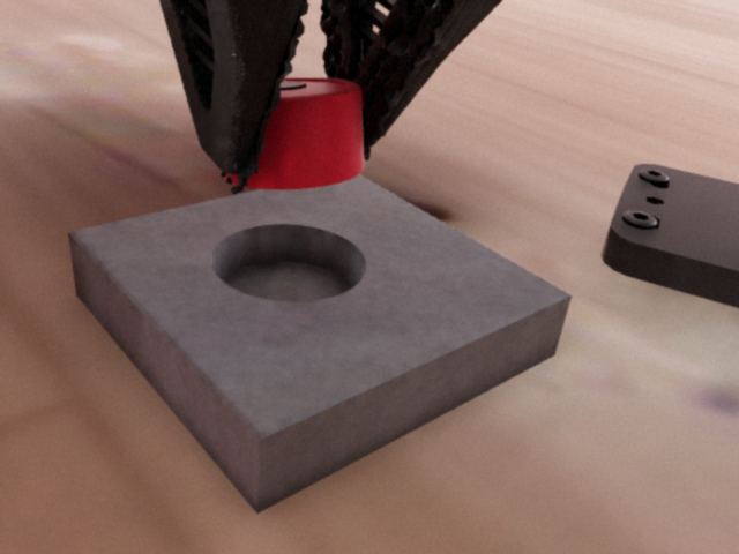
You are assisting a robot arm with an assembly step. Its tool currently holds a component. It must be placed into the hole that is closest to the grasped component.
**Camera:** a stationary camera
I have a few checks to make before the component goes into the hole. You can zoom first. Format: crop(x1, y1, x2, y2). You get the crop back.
crop(180, 60, 550, 430)
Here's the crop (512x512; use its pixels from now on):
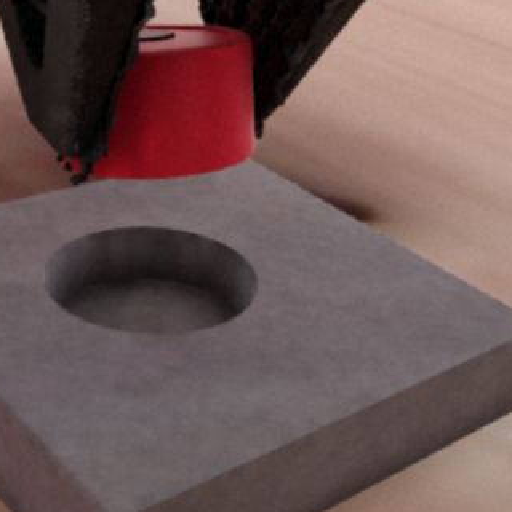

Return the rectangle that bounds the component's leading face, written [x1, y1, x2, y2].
[61, 131, 254, 180]

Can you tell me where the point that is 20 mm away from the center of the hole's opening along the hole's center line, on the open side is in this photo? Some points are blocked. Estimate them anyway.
(156,172)

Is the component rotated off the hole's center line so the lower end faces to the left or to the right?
right

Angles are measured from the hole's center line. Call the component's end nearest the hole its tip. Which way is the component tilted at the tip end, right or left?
Right

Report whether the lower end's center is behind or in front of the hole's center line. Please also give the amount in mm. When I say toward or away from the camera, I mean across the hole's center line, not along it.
0.6 mm behind

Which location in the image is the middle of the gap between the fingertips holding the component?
(148,130)

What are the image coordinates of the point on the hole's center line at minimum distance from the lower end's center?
(157,155)

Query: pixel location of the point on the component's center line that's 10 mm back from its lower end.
(154,93)

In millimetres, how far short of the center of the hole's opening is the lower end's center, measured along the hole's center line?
23.1 mm

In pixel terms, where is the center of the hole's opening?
(151,275)

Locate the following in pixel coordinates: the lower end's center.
(158,153)

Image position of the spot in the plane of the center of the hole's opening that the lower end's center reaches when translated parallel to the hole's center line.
(152,274)

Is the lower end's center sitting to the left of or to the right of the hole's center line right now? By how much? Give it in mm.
0.2 mm right

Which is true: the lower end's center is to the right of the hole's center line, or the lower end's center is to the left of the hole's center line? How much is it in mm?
0.2 mm right

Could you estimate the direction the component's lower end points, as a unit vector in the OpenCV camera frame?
[0.03, 0.92, 0.39]

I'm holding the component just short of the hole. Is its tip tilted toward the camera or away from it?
Toward the camera.

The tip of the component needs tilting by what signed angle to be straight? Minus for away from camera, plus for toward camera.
-8°

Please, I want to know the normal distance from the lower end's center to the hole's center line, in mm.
0.6
